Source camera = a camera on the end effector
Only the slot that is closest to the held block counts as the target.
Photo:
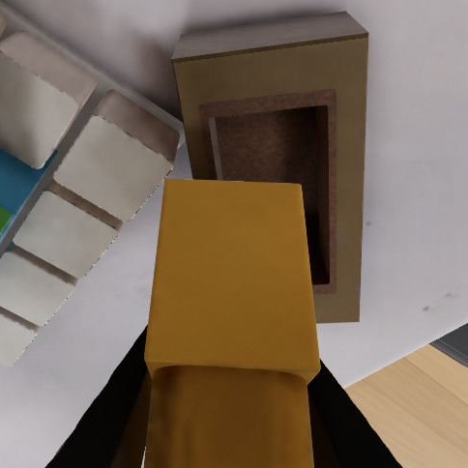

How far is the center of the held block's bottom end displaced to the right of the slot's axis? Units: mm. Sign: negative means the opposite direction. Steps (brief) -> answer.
Leading end at (225, 245), slot at (274, 208)
Gap along the axis ≈ 16.9 mm
Pushed straight in, it lands at (226, 208)
Its miss has a component of 48.2 px to the left
Scale that way ≈ 3.37 px/mm
Offset = 48.2 / 3.37 = 14.3 mm
=> -14.3
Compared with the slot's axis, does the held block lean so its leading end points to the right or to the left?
right
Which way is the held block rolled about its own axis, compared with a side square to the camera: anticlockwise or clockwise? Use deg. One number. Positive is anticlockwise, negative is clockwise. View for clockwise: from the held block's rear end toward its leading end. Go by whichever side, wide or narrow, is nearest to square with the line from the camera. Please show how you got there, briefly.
Across its leading end, its midline runs from (171, 242) to (281, 247)
Square to the camera, that would run from (171, 243) to (281, 246)
So it's rolled about 2° clockwise
=> -2
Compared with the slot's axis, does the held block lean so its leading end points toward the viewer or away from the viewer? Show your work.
If it were straight, the held block would be seen about 40° from end-on
It's seen about 63° from end-on
Its rear end leans 63 - 40 = 23° away from the viewer, so its leading end points toward the viewer
=> toward
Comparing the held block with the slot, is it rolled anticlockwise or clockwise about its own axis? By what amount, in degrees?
10 degrees clockwise
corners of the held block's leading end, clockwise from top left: (164, 177), (302, 182), (267, 290), (175, 286)
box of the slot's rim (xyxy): [208, 104, 329, 289]
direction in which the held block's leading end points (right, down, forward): [0.07, -0.79, 0.60]
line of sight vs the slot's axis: 36 degrees
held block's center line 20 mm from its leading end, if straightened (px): (224, 302)
